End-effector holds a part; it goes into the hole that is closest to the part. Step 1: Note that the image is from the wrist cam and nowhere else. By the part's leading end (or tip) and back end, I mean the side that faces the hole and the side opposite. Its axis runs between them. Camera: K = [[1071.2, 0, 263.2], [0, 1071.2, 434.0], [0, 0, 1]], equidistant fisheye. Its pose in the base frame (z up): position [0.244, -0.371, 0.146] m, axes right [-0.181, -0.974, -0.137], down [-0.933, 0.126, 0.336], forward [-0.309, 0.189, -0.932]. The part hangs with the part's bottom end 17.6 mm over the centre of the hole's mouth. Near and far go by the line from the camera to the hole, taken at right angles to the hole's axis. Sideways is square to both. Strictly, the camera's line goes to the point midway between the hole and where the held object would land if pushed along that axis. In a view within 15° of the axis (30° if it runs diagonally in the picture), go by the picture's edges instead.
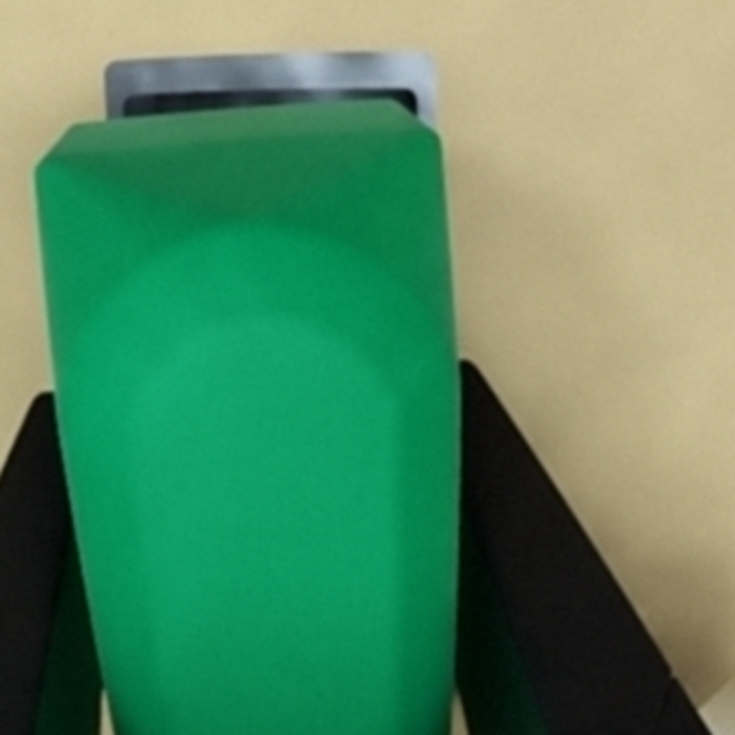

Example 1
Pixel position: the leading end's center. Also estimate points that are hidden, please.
[256, 422]

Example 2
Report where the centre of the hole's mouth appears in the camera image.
[274, 371]

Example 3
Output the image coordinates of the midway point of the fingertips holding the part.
[234, 403]

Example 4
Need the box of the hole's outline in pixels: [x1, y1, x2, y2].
[122, 87, 417, 620]

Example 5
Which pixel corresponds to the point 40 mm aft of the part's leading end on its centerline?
[279, 658]

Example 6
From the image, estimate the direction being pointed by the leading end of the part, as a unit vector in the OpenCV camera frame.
[-0.05, -0.42, 0.91]

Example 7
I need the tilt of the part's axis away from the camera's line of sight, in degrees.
24°

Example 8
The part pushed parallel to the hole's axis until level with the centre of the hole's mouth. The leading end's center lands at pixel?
[277, 373]

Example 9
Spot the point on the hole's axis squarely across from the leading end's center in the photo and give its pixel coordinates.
[252, 419]

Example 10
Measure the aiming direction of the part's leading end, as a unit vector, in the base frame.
[0.12, 0.16, -0.98]

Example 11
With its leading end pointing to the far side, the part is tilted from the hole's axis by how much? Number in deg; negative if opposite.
-1

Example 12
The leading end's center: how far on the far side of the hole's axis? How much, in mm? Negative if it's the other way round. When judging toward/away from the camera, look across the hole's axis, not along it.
0

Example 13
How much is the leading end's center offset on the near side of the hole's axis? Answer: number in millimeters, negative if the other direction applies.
0

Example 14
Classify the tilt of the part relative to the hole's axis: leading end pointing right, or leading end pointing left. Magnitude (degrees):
Left, 12°

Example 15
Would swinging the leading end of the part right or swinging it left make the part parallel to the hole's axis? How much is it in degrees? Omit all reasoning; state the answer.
Right, 12°

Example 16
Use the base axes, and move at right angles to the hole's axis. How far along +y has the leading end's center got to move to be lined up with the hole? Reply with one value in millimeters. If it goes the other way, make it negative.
0

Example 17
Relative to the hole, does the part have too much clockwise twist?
No.

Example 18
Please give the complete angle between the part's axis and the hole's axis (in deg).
12°
